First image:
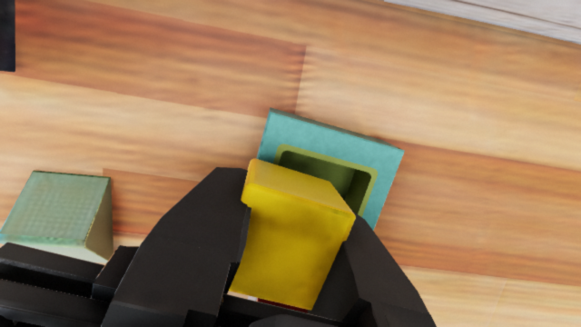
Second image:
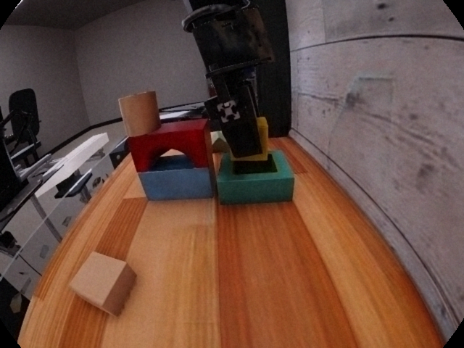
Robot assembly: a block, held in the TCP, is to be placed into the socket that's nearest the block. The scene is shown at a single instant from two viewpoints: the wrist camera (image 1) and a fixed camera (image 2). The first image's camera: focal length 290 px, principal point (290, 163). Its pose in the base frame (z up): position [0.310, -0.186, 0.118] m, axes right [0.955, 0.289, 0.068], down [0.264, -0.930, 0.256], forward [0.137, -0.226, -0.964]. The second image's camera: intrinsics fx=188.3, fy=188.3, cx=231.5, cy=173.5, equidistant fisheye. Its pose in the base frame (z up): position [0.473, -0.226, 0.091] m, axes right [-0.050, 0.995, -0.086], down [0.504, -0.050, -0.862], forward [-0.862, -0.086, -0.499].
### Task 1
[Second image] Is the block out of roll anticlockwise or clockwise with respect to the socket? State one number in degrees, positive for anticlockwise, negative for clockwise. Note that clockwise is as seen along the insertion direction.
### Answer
-3
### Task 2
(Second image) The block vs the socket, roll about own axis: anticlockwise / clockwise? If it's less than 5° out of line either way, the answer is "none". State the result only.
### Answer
none
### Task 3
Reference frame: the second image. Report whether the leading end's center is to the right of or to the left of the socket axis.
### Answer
Left
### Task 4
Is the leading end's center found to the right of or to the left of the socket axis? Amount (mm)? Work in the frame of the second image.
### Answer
Left, 3.5 mm
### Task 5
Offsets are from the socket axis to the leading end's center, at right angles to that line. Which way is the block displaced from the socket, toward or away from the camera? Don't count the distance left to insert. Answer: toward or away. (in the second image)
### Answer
away
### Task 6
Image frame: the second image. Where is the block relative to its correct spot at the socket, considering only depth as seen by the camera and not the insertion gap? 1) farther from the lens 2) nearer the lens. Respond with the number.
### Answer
1
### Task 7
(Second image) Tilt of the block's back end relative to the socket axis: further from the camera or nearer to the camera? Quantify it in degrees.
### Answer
Nearer, 1°
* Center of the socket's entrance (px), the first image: (314, 205)
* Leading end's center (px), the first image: (279, 208)
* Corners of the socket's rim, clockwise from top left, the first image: (282, 149), (372, 173), (342, 255), (257, 236)
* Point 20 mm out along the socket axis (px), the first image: (324, 232)
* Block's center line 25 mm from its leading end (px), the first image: (283, 244)
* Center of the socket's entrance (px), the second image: (253, 163)
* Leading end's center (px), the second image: (249, 153)
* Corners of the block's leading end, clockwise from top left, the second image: (233, 147), (265, 147), (267, 161), (230, 161)
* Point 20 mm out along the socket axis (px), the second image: (252, 140)
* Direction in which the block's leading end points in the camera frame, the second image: [0.06, 0.86, 0.51]
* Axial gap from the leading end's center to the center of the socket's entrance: 3.0 mm
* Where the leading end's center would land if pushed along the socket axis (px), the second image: (249, 156)
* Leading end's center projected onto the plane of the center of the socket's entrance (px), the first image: (278, 205)
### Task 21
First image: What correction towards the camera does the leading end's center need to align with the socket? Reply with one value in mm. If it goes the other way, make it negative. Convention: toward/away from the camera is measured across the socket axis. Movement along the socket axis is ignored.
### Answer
-3.1
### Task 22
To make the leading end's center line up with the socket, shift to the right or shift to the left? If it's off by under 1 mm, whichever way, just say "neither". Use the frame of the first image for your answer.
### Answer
Right
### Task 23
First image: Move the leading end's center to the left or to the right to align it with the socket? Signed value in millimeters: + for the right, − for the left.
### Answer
12.4
